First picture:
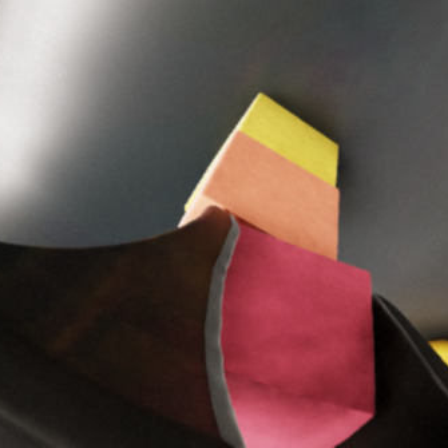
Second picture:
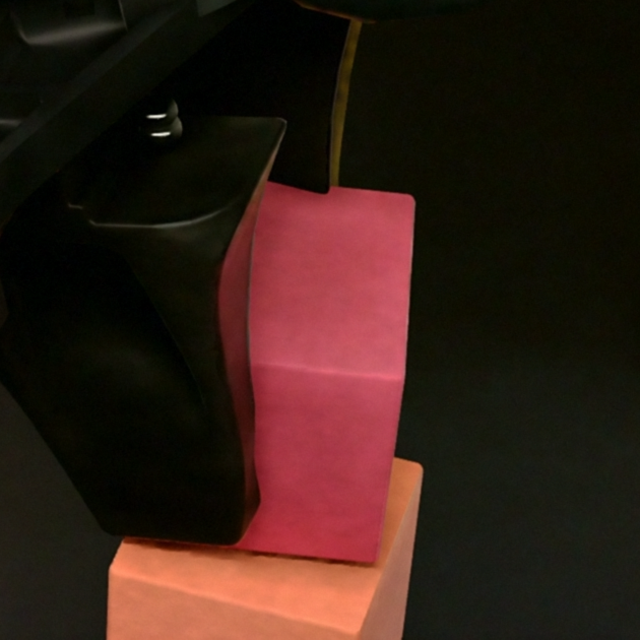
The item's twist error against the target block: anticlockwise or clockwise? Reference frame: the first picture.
The twist error is anticlockwise.
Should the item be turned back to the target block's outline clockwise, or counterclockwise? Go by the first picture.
clockwise
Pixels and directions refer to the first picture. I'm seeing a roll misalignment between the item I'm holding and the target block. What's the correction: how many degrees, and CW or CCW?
11° CW
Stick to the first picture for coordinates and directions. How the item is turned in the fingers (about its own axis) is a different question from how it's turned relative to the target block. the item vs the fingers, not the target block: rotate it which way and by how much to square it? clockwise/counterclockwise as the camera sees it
clockwise, 11°
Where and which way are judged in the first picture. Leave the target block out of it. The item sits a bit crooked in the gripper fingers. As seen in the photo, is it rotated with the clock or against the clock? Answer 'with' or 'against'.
against
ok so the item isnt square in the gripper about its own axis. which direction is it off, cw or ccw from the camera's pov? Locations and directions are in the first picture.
ccw
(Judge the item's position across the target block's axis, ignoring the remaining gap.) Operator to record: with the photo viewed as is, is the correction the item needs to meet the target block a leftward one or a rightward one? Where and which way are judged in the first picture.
Leftward
